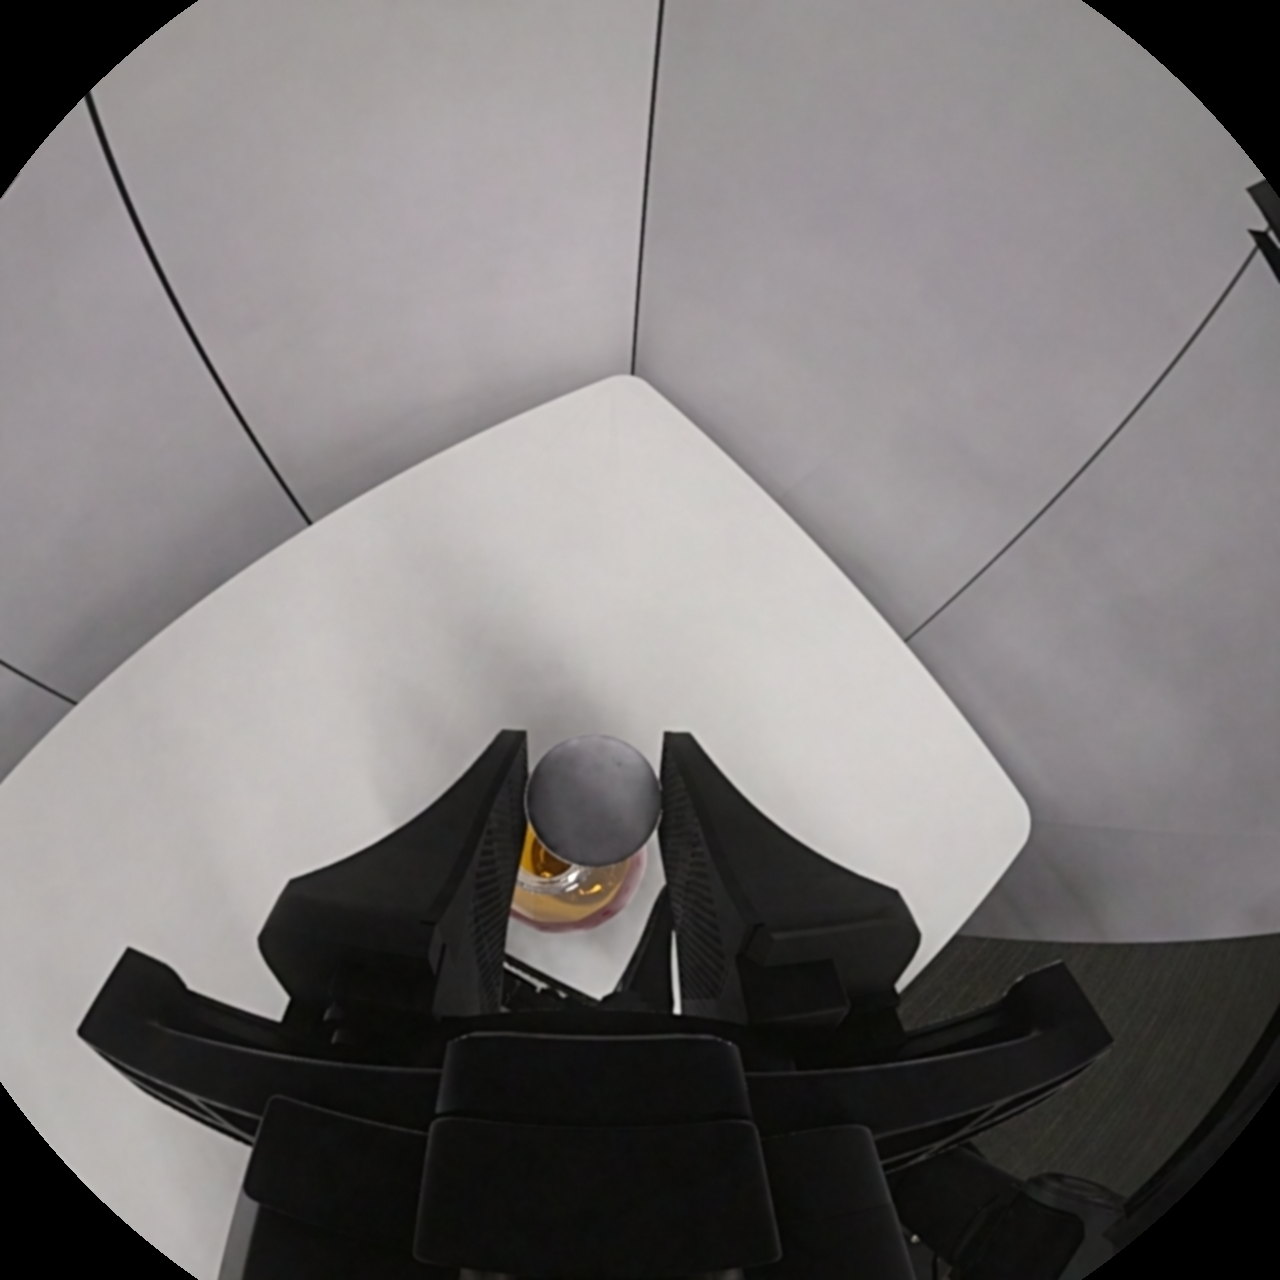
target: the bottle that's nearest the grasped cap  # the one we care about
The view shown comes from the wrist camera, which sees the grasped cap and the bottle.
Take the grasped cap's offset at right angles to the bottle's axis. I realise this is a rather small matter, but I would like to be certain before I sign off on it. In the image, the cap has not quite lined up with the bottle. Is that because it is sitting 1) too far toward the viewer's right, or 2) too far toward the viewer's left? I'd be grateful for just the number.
1

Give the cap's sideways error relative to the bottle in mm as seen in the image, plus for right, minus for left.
+14.7 mm

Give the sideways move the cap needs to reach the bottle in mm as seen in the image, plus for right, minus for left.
-14.7 mm

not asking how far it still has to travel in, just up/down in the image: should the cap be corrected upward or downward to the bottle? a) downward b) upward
a
